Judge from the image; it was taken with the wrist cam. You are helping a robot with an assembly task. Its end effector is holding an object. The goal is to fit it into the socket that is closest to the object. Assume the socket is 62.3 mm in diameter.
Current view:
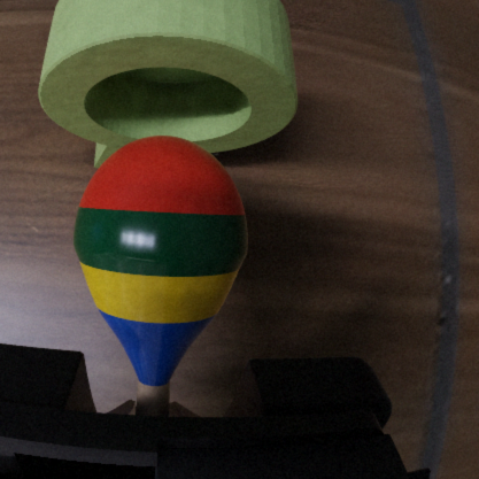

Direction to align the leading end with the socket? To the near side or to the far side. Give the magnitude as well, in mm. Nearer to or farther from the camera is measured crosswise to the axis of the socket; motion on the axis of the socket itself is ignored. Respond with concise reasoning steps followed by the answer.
Leading end at [165, 136], socket at [167, 111]
Gap along the axis ≈ 14.3 mm
Pushed straight in, it lands at [167, 99]
Its miss has a component of 11.7 px to the near side
Scale that way ≈ 1.23 px/mm
Offset = 11.7 / 1.23 = 9.5 mm
So: 9.5 mm to the far side
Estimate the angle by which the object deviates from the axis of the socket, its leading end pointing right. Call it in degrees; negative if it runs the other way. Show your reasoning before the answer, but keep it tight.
Leading end at [165, 136]
50 mm back along its center line: [158, 281]
If it were straight, that would be at [159, 285]
The difference has a component of 0.9 px left
At about 3.01 px/mm, that's 0.9 / 3.01 = 0.3 mm
Its tail end leans asin(0.3 / 50) = 0° that way
So: 0
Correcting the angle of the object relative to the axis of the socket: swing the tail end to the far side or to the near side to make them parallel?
near side
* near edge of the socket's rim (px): [169, 67]
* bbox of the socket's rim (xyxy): [84, 67, 250, 142]
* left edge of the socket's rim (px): [85, 109]
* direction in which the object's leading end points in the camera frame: [0.05, -0.99, -0.12]
